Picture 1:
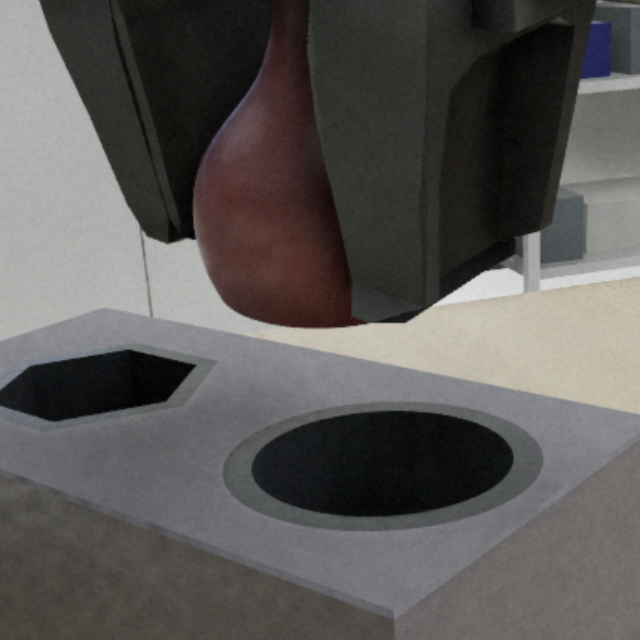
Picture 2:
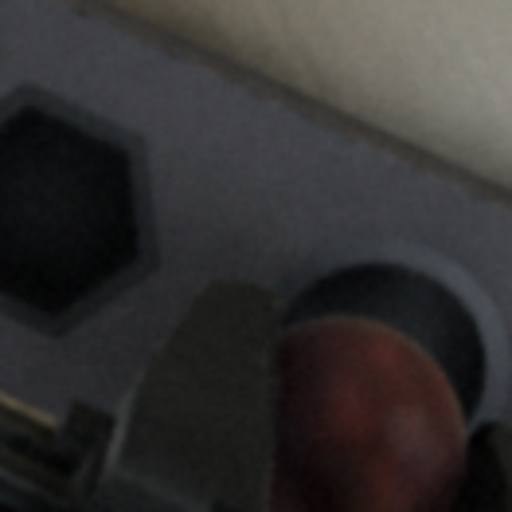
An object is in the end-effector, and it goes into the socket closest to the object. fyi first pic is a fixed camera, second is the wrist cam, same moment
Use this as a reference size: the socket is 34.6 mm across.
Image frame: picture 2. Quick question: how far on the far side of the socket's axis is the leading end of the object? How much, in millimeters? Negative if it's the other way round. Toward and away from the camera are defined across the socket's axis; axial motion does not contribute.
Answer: -2.4
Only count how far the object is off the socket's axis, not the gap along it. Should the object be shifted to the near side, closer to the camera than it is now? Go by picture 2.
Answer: No
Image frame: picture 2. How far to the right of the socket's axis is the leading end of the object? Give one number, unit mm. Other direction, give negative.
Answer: -6.3
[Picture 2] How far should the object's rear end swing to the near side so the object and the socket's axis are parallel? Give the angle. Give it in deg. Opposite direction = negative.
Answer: 8
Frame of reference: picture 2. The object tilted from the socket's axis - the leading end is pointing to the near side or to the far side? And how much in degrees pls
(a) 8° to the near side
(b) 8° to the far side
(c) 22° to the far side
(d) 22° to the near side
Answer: a
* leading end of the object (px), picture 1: (326, 281)
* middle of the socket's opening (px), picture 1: (381, 458)
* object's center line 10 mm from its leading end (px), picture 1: (323, 207)
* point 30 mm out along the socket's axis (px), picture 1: (369, 235)
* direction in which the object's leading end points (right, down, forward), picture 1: [0.04, 0.87, 0.49]
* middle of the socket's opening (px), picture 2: (376, 369)
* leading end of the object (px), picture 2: (337, 408)
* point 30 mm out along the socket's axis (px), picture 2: (385, 438)
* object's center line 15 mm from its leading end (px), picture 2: (345, 463)
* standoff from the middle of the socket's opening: 23.6 mm
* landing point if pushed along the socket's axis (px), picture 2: (336, 357)
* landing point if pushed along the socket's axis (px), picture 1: (337, 450)
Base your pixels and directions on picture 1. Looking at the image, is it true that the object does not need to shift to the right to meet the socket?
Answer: No
